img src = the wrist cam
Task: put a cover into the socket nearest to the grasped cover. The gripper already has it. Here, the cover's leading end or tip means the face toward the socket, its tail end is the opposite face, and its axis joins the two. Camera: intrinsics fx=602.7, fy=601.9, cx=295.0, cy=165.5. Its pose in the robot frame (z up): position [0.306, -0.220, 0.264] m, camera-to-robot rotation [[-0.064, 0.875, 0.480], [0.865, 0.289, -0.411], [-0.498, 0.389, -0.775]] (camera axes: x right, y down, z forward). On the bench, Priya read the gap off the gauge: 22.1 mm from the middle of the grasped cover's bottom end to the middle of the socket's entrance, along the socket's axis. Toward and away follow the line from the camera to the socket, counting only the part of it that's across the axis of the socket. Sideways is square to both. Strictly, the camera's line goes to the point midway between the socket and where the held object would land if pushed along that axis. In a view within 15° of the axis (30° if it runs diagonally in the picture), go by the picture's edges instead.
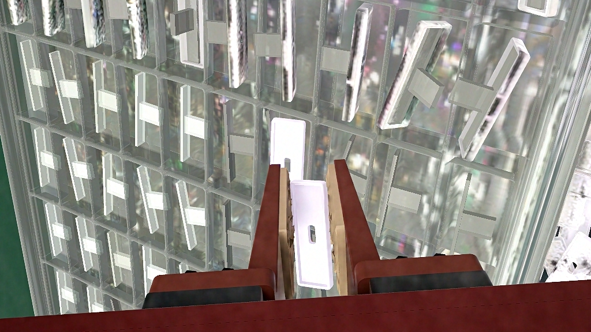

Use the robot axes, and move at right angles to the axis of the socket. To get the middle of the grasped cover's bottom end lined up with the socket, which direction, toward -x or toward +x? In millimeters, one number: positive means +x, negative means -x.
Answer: -7
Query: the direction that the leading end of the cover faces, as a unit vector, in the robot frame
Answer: [0.17, -0.04, -0.98]
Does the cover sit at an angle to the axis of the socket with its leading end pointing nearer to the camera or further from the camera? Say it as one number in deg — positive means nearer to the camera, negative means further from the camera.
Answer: -10
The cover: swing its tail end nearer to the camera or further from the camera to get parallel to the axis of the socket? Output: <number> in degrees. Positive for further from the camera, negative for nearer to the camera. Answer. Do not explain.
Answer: 10
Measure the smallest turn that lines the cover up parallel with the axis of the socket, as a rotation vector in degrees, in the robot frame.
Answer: [2, 10, 0]
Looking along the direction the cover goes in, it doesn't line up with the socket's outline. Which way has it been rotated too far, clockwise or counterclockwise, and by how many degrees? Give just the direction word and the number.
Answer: counterclockwise 14
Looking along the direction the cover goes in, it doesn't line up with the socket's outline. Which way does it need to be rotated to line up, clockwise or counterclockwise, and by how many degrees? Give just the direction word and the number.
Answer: clockwise 14
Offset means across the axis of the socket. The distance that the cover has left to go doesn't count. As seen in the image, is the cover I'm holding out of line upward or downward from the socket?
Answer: downward
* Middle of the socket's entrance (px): (337, 184)
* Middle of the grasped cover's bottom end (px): (313, 233)
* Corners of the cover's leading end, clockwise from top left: (293, 178), (327, 180), (334, 286), (301, 281)
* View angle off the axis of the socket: 37 degrees
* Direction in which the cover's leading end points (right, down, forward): [0.44, -0.24, 0.86]
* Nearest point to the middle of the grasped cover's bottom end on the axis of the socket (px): (306, 212)
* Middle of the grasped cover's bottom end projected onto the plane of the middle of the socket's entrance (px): (343, 203)
